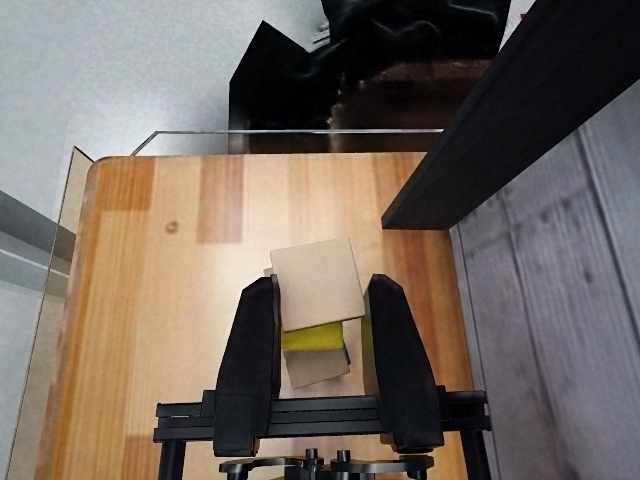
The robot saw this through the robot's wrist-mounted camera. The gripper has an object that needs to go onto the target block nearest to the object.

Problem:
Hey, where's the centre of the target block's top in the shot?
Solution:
(307, 314)
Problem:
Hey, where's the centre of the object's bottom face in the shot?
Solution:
(315, 288)
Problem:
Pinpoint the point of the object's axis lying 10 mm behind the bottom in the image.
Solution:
(317, 283)
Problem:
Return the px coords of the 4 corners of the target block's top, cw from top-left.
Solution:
(272, 281), (341, 280), (344, 348), (271, 349)
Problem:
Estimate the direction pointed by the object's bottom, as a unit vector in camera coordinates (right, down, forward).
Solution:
[-0.07, 0.28, 0.96]
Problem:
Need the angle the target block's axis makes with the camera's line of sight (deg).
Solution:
6.7
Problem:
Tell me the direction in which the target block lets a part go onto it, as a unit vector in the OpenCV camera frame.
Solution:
[-0.06, 0.30, 0.95]
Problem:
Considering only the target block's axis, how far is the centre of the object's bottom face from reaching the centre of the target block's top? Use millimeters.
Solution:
Can't tell exactly when looking along the axis: roughly 3 to 19 mm. A look from the side would settle it.
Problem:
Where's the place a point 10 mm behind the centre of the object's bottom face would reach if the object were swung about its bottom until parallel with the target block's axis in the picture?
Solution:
(316, 283)
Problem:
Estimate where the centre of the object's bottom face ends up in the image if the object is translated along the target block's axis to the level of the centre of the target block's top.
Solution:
(314, 294)
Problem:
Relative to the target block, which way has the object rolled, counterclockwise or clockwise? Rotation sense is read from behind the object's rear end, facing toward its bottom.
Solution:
Counterclockwise
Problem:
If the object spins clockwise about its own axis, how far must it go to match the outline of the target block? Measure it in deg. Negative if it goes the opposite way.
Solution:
10.6
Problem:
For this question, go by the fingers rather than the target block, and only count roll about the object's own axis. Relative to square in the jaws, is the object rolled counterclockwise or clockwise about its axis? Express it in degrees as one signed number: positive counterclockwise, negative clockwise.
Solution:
10.8
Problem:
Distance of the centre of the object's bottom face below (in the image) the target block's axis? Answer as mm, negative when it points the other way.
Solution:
-8.4
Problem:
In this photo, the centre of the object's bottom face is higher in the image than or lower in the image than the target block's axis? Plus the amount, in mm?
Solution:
8.4 mm higher
